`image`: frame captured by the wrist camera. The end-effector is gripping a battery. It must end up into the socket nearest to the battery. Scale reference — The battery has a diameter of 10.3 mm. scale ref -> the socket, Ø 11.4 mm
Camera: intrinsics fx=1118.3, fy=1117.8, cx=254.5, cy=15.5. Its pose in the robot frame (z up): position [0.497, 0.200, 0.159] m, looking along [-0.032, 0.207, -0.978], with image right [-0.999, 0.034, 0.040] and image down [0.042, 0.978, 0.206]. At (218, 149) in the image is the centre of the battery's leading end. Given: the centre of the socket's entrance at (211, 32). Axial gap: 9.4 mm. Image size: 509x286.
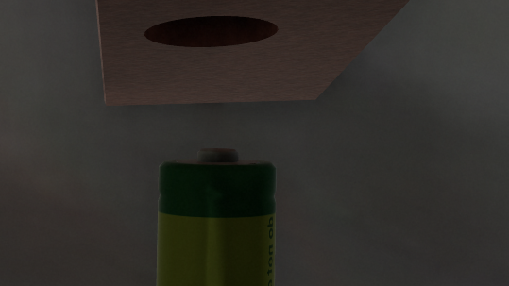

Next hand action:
Swing the battery's rear end 3 deg to the right and 11 deg nearer to the camera, pivoting on its leading end. Move the battery 4.8 mm nearer to the camera. Then slide it straight in.
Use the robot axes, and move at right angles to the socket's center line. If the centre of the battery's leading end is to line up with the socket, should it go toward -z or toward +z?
+z
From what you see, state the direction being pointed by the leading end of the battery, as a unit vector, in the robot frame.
[-0.06, -0.96, -0.27]
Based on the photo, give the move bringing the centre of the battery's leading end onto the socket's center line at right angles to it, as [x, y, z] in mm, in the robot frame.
[0.1, -2.1, 4.3]
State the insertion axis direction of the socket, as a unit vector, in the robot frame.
[0.00, -0.90, -0.44]
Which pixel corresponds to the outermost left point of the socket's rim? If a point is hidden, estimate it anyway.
(144, 35)
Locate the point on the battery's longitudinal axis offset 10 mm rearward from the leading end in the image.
(215, 264)
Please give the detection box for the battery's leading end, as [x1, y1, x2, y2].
[159, 146, 276, 152]
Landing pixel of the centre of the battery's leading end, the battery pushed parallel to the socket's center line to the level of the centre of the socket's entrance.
(213, 44)
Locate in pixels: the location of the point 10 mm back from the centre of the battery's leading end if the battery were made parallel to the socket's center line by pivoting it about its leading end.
(222, 265)
